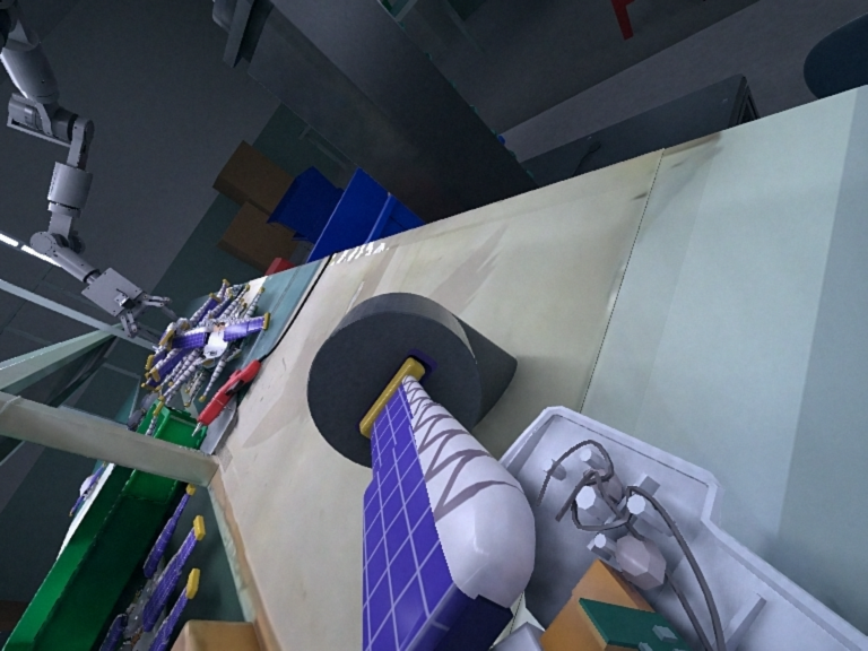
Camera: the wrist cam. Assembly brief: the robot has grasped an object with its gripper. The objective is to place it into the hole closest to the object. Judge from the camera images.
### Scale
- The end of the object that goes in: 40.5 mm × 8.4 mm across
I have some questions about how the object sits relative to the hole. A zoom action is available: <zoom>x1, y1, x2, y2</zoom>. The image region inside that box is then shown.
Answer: <zoom>190, 191, 650, 651</zoom>
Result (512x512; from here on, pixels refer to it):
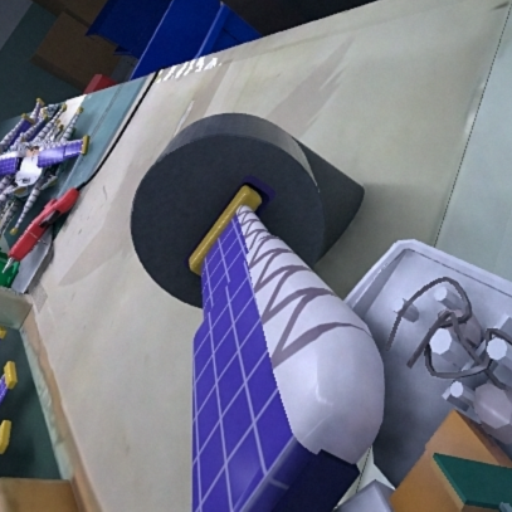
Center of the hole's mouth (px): (228, 228)
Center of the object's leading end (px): (223, 226)
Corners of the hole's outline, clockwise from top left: (245, 179), (271, 197), (212, 275), (187, 259)
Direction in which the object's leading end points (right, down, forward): [-0.22, -0.19, 0.96]
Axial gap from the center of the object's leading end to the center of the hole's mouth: 4.0 mm
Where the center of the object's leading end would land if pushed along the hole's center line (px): (224, 222)
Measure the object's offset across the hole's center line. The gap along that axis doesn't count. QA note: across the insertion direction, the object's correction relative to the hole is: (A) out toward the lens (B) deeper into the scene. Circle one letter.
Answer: B
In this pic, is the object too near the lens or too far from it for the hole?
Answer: Too near
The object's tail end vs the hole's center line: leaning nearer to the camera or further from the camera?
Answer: Nearer
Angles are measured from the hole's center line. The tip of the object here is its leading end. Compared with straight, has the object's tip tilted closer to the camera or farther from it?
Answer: Farther from the camera.
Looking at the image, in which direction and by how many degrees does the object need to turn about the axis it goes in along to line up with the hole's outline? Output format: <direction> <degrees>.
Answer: counterclockwise 3
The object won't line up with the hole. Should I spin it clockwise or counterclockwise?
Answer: Spin it 3° counterclockwise.
